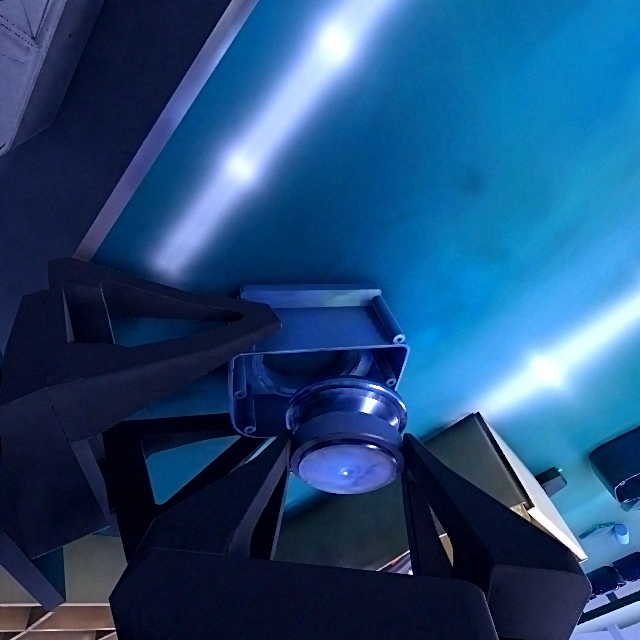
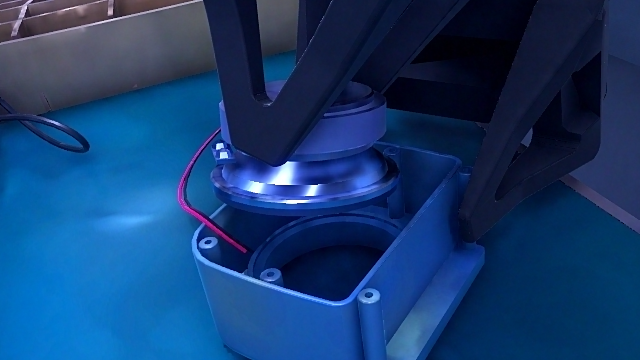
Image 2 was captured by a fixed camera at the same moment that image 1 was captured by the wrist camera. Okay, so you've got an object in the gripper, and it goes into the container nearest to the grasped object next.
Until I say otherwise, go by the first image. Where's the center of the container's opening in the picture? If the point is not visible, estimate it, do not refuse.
(317,395)
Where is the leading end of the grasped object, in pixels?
(345,414)
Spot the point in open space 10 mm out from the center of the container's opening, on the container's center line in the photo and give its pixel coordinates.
(322,413)
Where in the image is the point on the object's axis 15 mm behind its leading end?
(346,445)
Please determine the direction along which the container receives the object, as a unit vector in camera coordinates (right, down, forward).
[-0.21, -0.62, 0.76]
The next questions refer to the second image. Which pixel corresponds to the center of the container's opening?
(324,201)
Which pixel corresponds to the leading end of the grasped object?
(305,181)
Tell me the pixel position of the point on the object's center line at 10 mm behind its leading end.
(304,147)
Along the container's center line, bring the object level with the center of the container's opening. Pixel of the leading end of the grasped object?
(311,219)
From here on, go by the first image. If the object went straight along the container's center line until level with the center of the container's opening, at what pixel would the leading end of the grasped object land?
(338,392)
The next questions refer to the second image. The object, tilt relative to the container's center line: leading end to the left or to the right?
left
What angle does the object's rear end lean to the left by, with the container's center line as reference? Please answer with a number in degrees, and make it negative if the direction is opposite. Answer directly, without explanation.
-6
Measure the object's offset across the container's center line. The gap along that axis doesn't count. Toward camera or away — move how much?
8.3 mm away from the camera.
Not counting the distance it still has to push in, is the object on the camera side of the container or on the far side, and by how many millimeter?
On the camera side, 8.3 mm.
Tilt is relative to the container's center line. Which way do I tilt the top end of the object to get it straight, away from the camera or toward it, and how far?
Toward the camera, 12 degrees
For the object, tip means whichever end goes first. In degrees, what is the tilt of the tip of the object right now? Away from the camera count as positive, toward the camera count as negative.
-12°
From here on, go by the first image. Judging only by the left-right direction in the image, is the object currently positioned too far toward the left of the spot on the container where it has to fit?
No
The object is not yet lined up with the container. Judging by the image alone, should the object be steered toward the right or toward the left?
Toward the left
